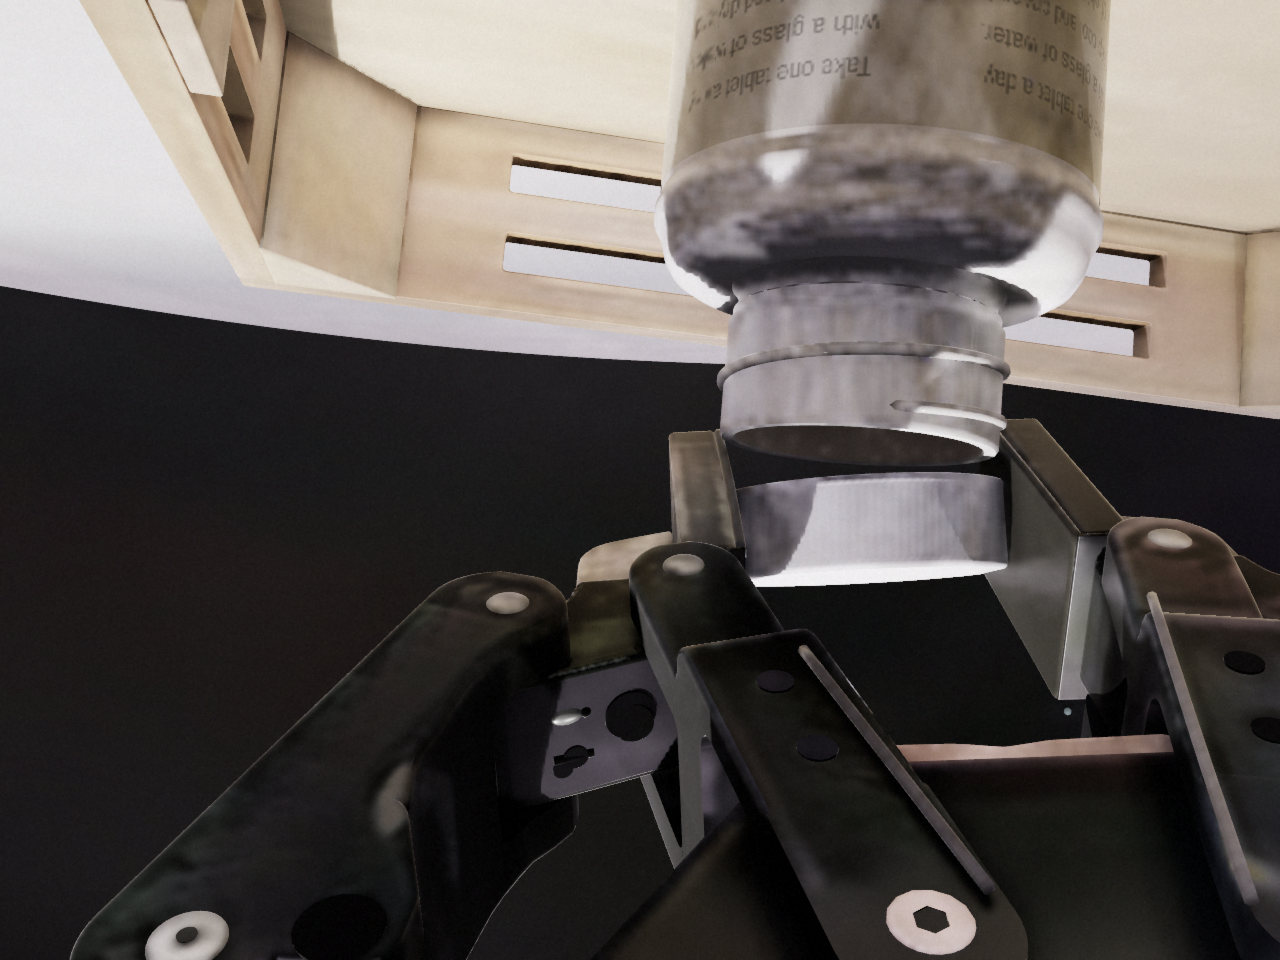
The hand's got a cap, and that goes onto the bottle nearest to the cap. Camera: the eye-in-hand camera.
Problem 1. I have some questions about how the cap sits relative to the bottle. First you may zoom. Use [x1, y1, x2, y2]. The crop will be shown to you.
[640, 300, 1100, 760]
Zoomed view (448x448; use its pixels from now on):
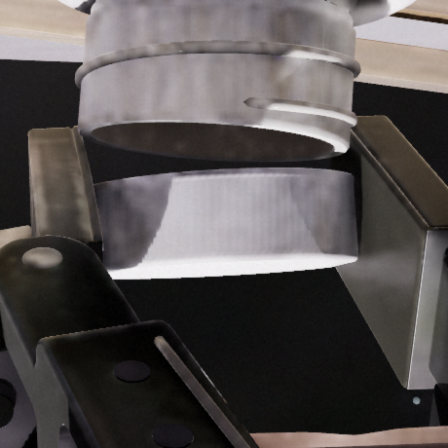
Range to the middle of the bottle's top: 15.9 cm

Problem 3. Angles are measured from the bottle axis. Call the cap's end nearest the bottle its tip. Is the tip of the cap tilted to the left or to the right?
The tip is tilted to the left.

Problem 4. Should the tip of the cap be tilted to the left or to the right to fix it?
The tip should be tilted to the right.
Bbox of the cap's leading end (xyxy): [65, 167, 356, 205]
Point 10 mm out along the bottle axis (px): (205, 219)
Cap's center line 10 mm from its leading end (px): (213, 259)
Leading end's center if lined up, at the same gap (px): (208, 177)
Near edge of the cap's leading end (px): (209, 169)
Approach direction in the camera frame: [0.09, -0.99, 0.11]

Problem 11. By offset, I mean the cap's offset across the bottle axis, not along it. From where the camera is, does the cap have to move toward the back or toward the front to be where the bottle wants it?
front
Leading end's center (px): (208, 188)
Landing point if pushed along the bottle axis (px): (210, 156)
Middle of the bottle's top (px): (210, 142)
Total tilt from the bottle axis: 7.7°
